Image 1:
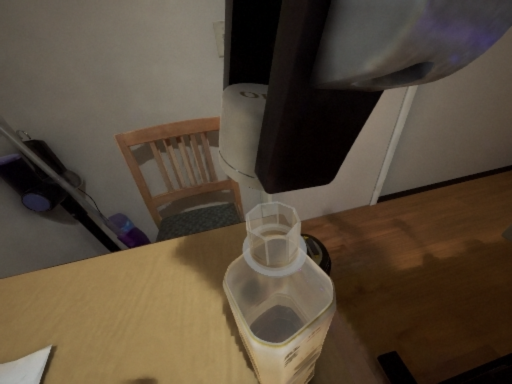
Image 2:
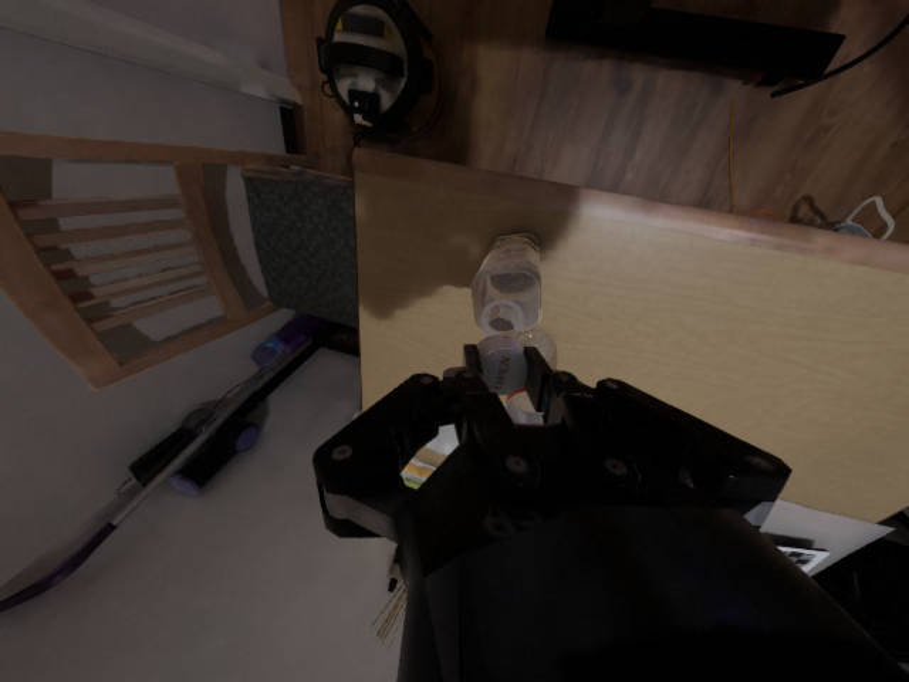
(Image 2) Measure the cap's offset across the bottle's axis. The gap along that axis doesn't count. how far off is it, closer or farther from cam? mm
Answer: farther, 2.5 mm

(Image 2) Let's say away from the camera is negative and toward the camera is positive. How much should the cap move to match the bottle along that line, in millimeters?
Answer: +2.5 mm

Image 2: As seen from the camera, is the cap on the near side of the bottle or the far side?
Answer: far

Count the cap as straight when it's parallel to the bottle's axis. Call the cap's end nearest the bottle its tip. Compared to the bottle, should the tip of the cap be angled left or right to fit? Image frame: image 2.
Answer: Right.

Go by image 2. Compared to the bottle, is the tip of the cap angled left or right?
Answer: Left.

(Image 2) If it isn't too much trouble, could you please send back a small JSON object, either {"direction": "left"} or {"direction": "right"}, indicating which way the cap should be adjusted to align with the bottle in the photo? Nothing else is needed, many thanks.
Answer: {"direction": "left"}

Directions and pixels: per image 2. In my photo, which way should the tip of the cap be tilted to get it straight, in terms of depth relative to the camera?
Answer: Toward the camera
